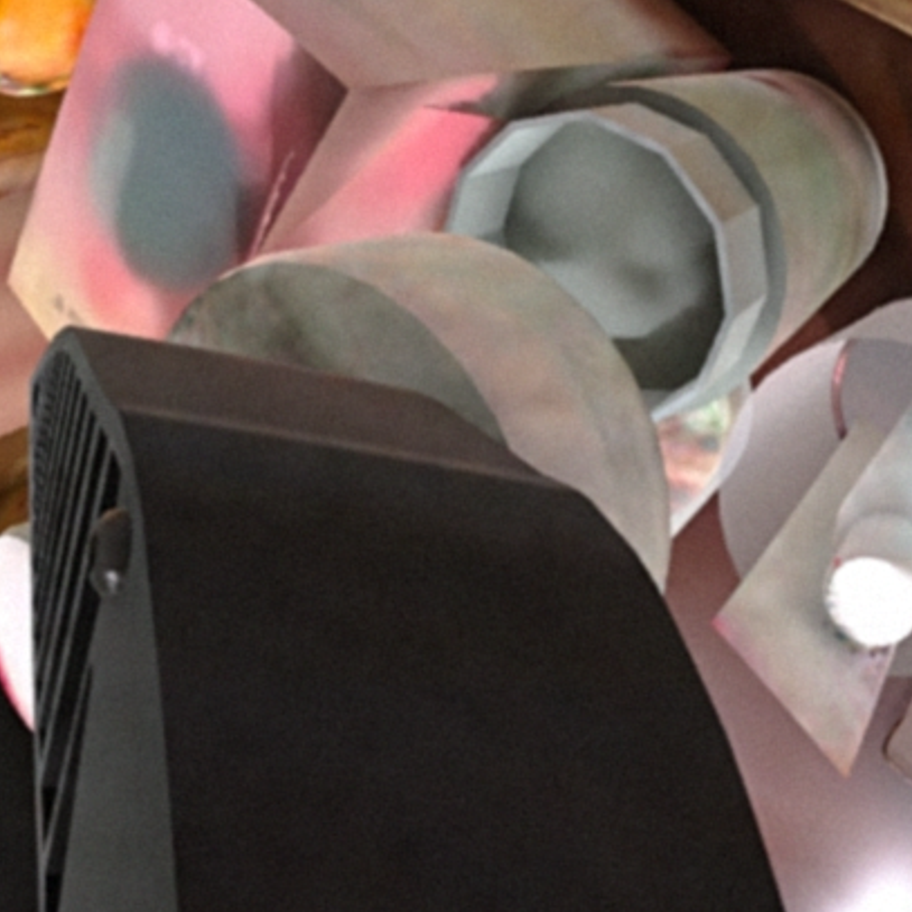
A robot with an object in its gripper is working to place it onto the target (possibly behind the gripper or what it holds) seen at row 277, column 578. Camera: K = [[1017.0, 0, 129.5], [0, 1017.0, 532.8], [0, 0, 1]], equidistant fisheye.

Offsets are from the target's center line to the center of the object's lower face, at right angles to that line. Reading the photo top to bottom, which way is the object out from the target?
Toward the bottom

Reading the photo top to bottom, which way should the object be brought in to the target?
Toward the top

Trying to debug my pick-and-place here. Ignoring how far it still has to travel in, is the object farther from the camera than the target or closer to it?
Closer

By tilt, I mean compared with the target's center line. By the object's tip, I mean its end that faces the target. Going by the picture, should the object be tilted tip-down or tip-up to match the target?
tip-up
